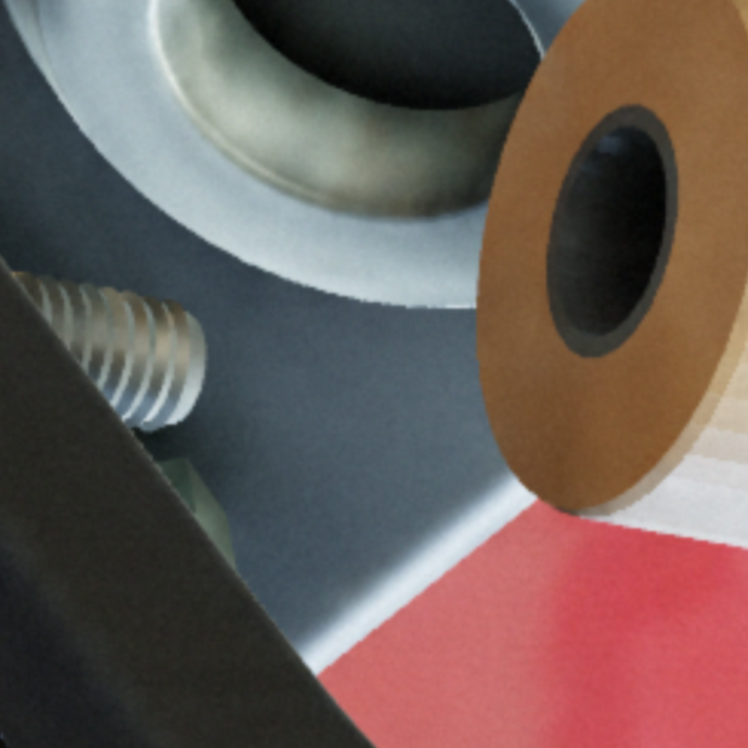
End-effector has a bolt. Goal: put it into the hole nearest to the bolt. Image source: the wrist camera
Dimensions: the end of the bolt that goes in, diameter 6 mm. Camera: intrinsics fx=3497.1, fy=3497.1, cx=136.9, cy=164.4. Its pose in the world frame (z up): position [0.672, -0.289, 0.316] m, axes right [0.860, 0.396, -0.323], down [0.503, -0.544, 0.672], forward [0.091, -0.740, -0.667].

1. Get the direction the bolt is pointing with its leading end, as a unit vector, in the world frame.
[0.89, -0.07, -0.45]
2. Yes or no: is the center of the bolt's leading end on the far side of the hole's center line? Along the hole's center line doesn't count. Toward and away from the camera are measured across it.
yes
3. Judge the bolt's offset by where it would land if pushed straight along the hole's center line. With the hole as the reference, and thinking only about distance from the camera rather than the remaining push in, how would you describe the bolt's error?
Further from the camera than the target
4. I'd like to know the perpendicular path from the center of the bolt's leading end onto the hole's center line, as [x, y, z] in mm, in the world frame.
[2.1, 22.9, 4.9]
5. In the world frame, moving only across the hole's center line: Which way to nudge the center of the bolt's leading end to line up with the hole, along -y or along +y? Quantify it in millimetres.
+y, 22.9 mm
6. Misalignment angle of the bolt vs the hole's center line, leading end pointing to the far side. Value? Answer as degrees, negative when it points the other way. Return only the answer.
5
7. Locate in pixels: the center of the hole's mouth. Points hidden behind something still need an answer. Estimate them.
(610, 231)
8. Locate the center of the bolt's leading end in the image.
(180, 369)
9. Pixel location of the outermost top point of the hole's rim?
(631, 125)
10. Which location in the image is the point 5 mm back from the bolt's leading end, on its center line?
(80, 350)
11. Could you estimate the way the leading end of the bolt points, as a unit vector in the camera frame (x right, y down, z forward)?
[0.88, 0.19, 0.43]
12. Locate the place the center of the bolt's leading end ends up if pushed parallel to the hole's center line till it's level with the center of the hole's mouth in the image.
(346, 400)
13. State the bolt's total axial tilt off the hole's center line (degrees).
5 deg
